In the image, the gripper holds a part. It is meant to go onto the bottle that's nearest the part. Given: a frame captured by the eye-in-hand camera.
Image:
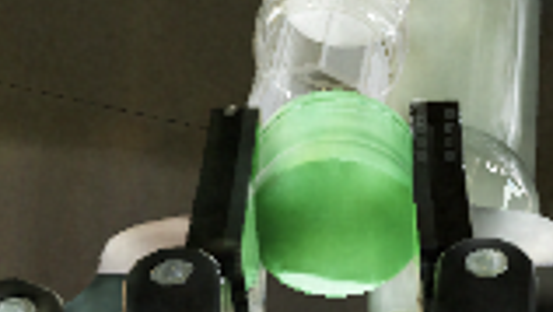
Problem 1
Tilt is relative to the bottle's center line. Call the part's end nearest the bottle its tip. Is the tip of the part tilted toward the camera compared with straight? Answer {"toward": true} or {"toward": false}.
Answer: {"toward": false}
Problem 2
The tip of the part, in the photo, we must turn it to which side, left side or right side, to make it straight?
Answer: right
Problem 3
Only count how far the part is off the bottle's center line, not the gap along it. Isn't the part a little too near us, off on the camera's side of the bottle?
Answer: No
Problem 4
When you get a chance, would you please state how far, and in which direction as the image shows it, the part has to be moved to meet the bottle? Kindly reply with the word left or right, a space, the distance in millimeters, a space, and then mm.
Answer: left 5 mm
